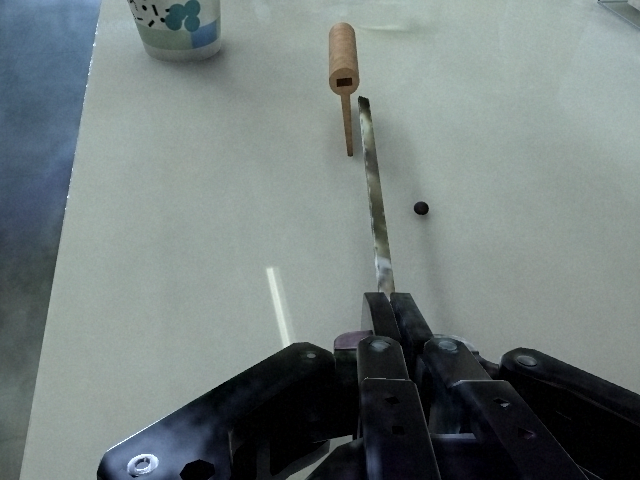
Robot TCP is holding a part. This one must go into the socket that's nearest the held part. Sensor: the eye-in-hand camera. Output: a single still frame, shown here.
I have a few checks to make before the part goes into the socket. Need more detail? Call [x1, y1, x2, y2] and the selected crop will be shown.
[310, 30, 410, 130]
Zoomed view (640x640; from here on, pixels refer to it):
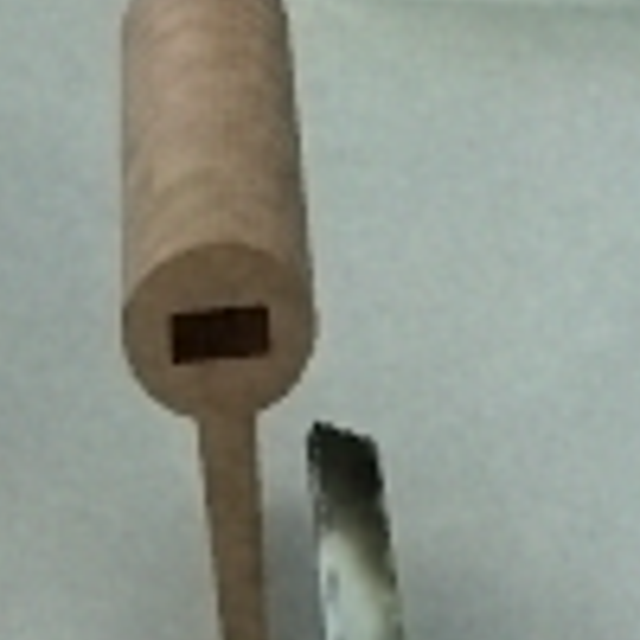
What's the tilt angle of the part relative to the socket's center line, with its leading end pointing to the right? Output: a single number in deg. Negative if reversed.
-1
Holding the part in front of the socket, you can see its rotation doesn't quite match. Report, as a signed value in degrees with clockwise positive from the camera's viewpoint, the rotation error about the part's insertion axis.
+26 degrees
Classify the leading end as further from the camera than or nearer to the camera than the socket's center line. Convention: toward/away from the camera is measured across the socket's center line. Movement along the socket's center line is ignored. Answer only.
further
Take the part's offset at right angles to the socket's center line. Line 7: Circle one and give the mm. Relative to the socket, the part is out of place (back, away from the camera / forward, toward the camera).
Back, away from the camera, 7 mm
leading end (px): (341, 440)
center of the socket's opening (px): (219, 334)
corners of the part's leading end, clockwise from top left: (313, 420), (378, 441), (369, 461), (304, 440)
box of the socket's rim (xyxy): [166, 303, 272, 364]
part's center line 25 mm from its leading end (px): (361, 603)
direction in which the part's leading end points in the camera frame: [0.00, -0.72, 0.69]
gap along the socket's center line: 0.7 cm
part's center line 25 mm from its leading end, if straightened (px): (357, 602)
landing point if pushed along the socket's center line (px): (337, 397)
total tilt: 1°
